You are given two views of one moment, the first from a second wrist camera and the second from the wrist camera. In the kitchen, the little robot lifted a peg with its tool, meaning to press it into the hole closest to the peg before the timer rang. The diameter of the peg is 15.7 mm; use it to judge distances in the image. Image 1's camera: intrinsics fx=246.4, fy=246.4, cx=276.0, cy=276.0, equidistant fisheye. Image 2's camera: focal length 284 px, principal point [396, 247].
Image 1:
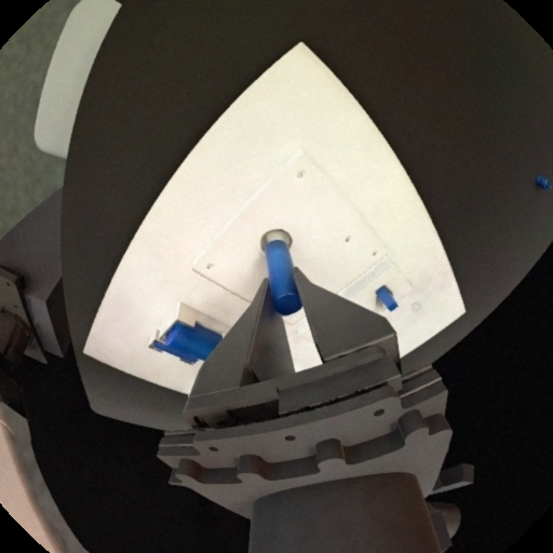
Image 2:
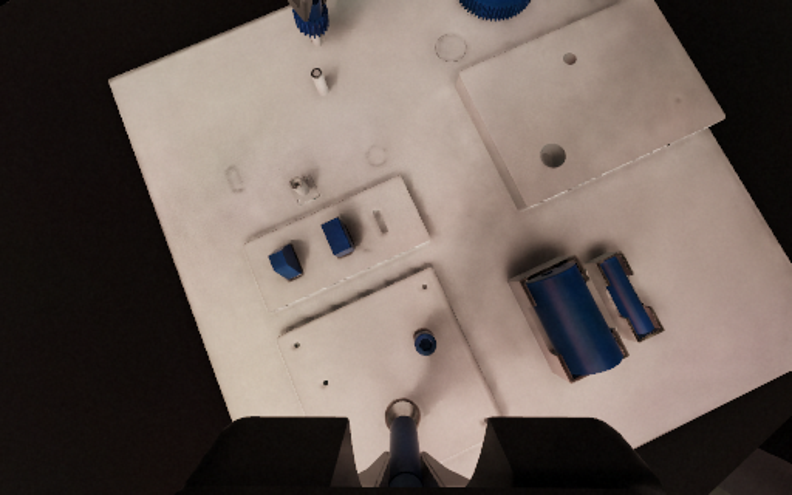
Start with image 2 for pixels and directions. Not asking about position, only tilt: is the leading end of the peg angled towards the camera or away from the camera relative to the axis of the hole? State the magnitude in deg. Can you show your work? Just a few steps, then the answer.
If it were straight, the peg would be seen about 26° from end-on
It's seen about 26° from end-on
Its back end leans 26 - 26 = 0°
Answer: 0°

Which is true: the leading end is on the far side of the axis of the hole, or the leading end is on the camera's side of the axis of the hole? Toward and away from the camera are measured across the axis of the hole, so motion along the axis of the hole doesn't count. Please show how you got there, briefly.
Image 2: leading end at [403, 429], hole at [402, 417]
Image 1: leading end at [276, 249], hole at [275, 242]
Let g be the gap along the axis, d the offset away from image 2's camera, and s the offset to the right in image 2
s ≈ 0.1 mm
In image 2 it looks 6.1 mm out along the axis: 0.41 g + 0.91 d = 6.1
In image 1 it looks 4.4 mm out along the axis: 0.55 g - 0.81 d + 0.2 s = 4.4
Solving: g = 10.7 mm, d = 1.9 mm
Answer: far side
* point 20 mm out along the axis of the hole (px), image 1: [279, 260]
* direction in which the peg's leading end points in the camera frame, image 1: [-0.12, -0.64, 0.76]
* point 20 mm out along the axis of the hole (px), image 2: [403, 434]
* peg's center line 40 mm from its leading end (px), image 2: [405, 477]
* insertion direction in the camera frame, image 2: [0.00, 0.11, 0.99]
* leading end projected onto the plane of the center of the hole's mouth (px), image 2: [403, 420]
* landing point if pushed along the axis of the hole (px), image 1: [274, 240]

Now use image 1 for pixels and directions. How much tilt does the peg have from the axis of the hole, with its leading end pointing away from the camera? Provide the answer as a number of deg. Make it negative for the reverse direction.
0

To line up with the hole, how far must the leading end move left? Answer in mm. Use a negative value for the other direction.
-0.5
